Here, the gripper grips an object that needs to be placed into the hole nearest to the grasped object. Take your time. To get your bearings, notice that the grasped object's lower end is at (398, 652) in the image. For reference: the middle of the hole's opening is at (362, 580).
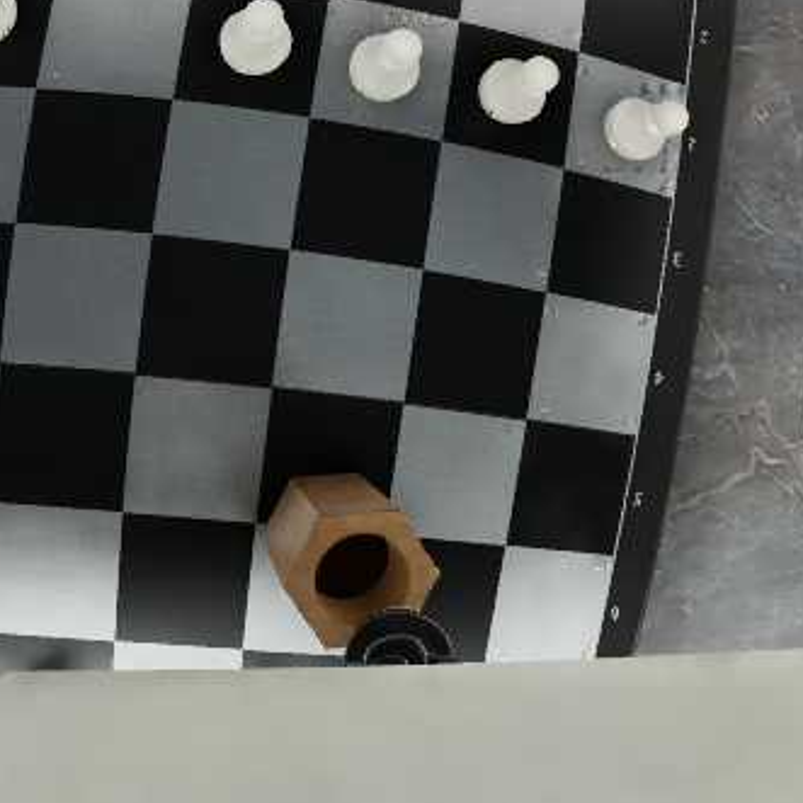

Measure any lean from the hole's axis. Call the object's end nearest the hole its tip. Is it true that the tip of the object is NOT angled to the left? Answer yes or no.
yes
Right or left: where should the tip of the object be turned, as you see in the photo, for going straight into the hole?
left
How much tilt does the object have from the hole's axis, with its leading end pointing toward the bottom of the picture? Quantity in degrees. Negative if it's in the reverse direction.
-5
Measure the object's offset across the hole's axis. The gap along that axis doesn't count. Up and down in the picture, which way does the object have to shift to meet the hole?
Up
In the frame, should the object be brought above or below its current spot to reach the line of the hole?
Above
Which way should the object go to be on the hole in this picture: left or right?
left
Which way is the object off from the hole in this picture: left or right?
right
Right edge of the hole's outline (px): (410, 577)
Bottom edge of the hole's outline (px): (363, 627)
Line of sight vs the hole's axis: 20 deg
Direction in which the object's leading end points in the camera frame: [-0.01, -0.37, 0.93]
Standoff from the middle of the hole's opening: 25.6 mm
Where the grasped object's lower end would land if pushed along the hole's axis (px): (367, 607)
